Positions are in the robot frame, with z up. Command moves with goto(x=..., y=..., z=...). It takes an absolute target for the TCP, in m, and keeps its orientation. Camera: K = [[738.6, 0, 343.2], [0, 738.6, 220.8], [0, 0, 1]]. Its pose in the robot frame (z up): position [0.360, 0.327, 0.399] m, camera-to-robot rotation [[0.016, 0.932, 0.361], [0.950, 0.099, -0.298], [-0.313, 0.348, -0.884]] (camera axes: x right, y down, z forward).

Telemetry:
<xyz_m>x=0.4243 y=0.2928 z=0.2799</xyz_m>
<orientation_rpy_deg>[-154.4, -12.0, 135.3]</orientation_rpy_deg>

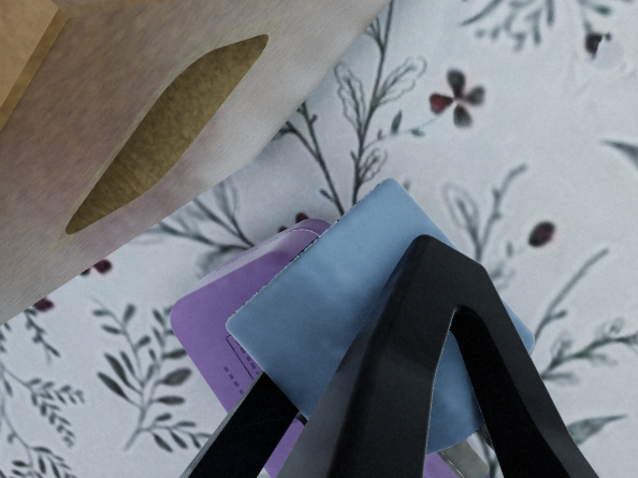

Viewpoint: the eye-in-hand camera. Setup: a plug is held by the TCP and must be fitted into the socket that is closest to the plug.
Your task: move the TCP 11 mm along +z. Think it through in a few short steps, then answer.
Now at x=0.4243 y=0.2928 z=0.2799
Move by x=0.0000 y=0.0000 z=0.0110
x: 0.4243 + 0.0000 = 0.4243
y: 0.2928 + 0.0000 = 0.2928
z: 0.2799 + 0.0110 = 0.2909
So: goto(x=0.4243, y=0.2928, z=0.2909)
